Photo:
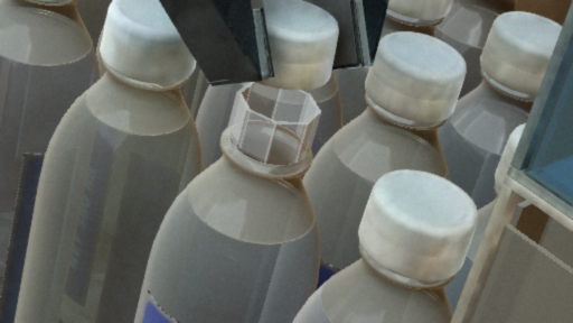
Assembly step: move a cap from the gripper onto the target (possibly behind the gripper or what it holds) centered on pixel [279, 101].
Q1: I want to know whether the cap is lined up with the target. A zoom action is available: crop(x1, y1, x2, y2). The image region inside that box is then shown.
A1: crop(190, 0, 380, 190)
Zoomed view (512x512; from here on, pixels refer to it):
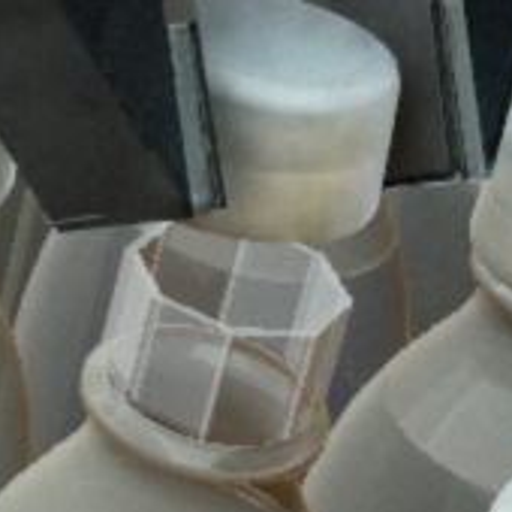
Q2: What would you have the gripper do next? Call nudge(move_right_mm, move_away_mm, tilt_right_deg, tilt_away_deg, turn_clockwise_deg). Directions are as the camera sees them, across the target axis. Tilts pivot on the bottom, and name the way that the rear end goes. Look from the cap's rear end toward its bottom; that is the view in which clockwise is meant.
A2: nudge(2.8, -5.4, 4, -5, 0)
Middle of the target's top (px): (239, 275)
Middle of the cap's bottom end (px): (239, 183)
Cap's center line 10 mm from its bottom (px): (254, 104)
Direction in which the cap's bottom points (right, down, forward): [-0.18, 0.88, 0.44]
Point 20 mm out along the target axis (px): (280, 125)
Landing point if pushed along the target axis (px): (222, 247)
